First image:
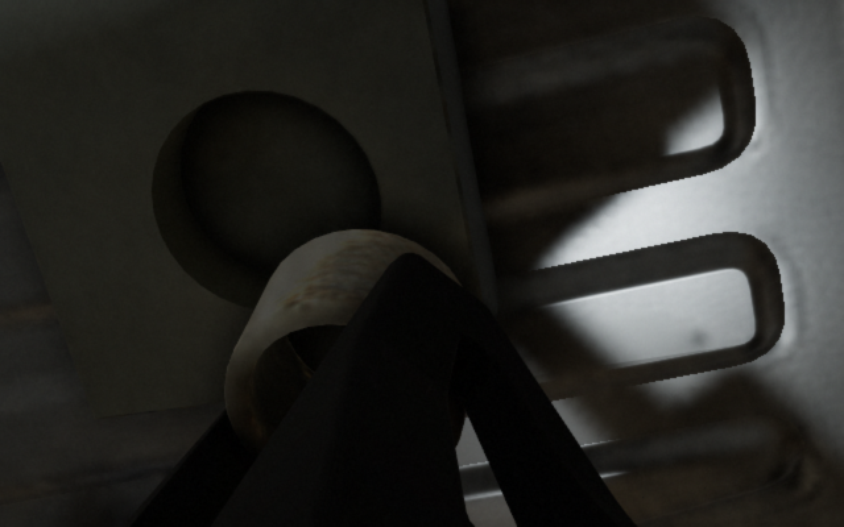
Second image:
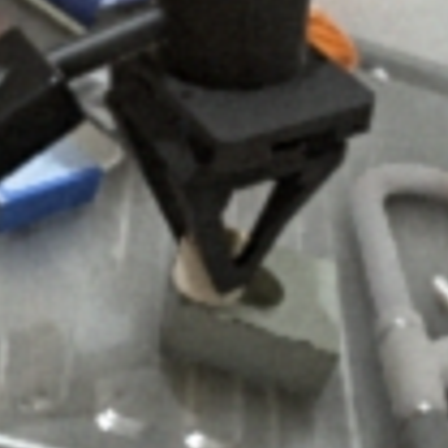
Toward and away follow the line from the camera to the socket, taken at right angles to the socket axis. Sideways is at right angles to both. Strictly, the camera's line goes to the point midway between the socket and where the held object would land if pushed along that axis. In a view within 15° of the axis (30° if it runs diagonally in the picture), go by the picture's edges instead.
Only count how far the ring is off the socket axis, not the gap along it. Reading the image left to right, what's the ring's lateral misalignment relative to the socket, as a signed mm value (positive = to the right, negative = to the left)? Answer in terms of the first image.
+19.5 mm
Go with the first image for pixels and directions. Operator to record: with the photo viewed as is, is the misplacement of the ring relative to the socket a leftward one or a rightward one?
Rightward
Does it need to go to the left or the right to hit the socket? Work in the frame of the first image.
left
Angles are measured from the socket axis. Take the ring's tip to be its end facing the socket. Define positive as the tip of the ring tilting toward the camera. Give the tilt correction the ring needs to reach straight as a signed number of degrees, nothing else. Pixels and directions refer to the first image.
-6
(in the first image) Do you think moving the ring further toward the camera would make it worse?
No
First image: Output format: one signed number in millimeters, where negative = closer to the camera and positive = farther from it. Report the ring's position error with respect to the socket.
8.2
